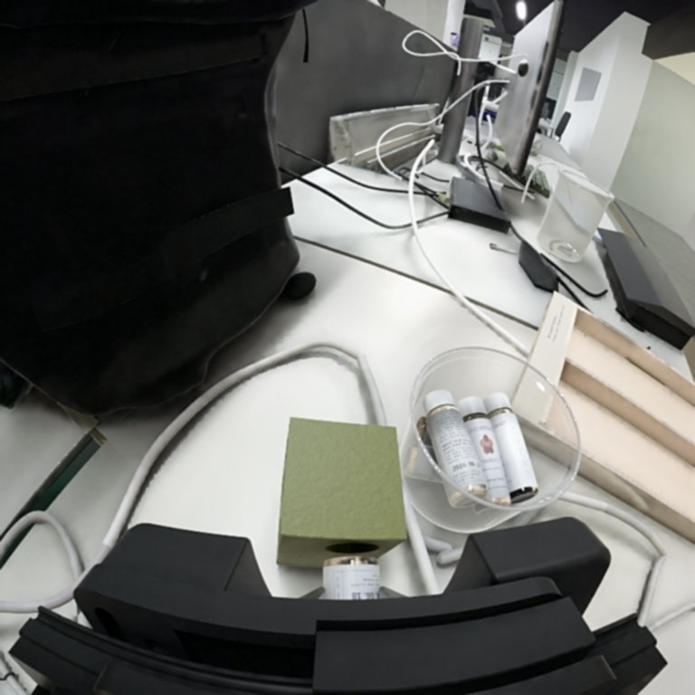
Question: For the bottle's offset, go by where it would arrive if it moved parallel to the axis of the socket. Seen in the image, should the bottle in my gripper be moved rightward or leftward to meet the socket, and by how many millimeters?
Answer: Rightward, 0.7 mm
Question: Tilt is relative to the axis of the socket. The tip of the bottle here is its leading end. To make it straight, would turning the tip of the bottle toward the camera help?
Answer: No
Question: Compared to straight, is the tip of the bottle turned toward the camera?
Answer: Yes
